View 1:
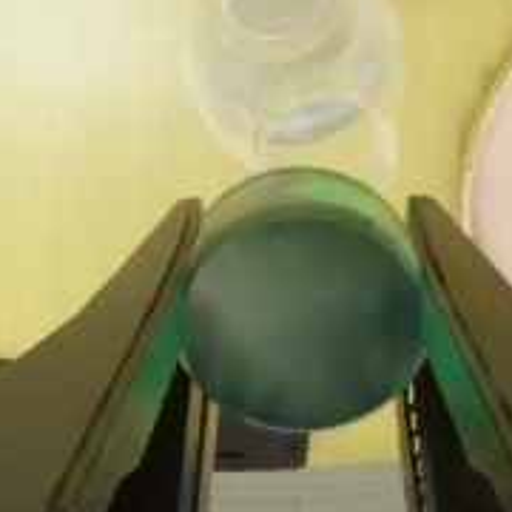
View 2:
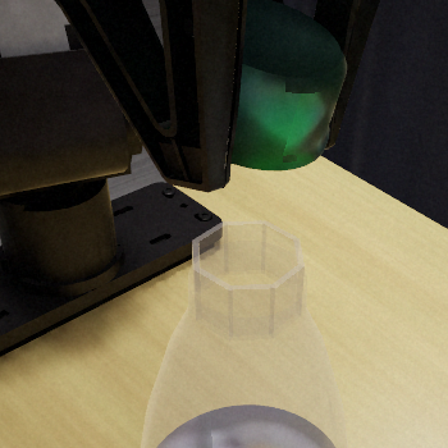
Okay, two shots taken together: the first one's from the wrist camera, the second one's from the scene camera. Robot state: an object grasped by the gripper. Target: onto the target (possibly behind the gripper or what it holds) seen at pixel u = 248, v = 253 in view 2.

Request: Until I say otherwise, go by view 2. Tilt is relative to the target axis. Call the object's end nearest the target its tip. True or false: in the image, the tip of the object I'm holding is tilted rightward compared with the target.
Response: False

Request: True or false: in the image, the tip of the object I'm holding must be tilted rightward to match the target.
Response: True

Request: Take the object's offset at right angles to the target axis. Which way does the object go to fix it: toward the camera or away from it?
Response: Toward the camera, 10.1 mm.

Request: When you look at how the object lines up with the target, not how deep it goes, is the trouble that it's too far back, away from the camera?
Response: Yes

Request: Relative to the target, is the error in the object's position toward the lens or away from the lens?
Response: Away from the lens

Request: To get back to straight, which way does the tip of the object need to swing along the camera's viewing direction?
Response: Toward the camera
